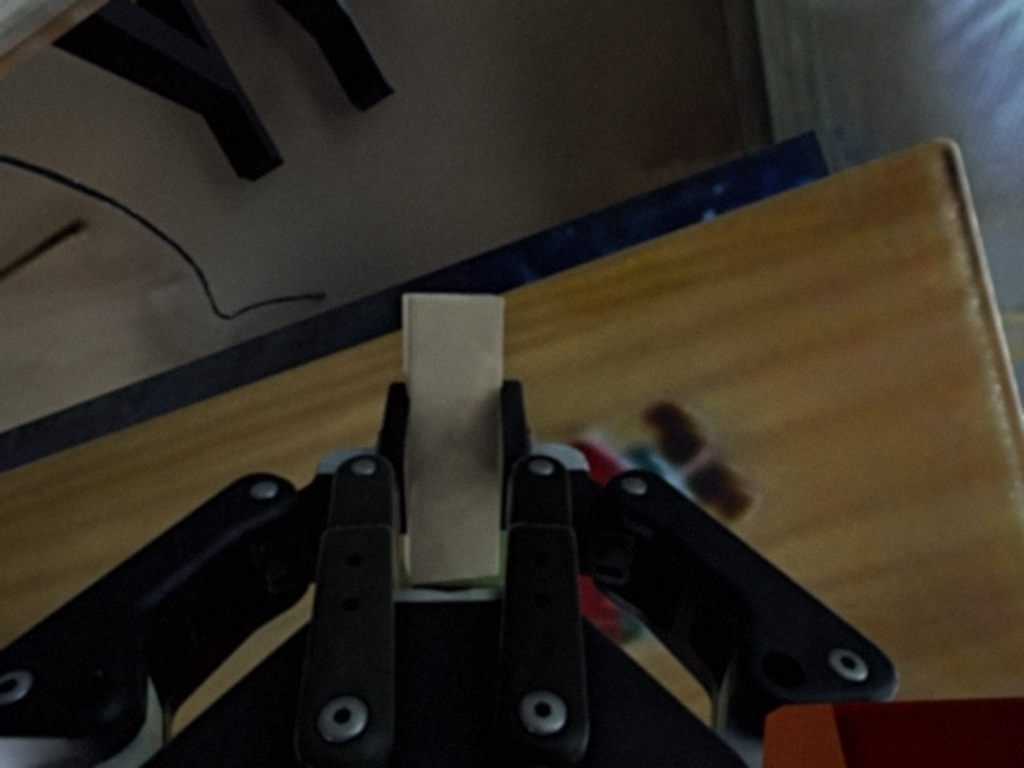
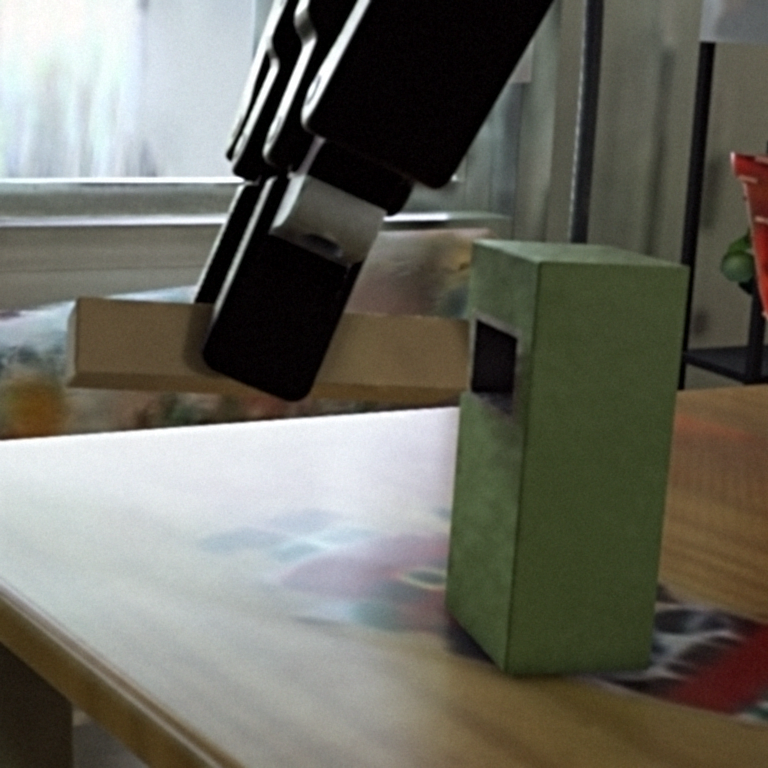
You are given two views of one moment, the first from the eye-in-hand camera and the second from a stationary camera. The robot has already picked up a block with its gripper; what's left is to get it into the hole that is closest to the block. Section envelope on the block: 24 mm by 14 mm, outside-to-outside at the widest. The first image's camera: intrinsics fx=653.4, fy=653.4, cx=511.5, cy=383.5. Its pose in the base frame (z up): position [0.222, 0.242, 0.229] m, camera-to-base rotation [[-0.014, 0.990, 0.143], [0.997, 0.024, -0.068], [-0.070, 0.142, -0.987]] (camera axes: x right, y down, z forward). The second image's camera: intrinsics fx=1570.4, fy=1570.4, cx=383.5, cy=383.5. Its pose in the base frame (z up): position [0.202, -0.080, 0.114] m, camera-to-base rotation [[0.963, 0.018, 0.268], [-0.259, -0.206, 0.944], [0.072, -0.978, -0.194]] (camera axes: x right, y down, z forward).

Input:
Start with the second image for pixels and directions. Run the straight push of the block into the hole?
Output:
No. Turn the block 18° clockwise, as seen from its back end. Then slide it straight in.
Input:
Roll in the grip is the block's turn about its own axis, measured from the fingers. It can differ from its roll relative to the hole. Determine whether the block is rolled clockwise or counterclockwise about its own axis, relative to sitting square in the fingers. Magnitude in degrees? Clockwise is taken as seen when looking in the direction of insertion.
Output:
counterclockwise, 11°
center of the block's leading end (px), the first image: (450, 568)
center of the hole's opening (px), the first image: (452, 598)
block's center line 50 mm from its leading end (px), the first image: (451, 391)
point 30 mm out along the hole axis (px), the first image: (452, 495)
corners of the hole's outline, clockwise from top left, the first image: (412, 584), (499, 587), (495, 614), (400, 610)
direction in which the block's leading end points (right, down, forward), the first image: [-0.02, 0.99, 0.17]
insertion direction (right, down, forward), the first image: [-0.01, 0.99, 0.14]
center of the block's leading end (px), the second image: (451, 363)
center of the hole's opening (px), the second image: (493, 365)
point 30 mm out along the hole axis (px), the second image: (349, 362)
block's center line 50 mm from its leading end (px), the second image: (203, 350)
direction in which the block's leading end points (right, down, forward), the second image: [0.96, 0.05, 0.26]
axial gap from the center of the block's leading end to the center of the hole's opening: 9 mm
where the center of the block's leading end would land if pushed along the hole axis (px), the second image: (493, 364)
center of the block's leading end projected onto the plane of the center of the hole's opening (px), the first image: (450, 599)
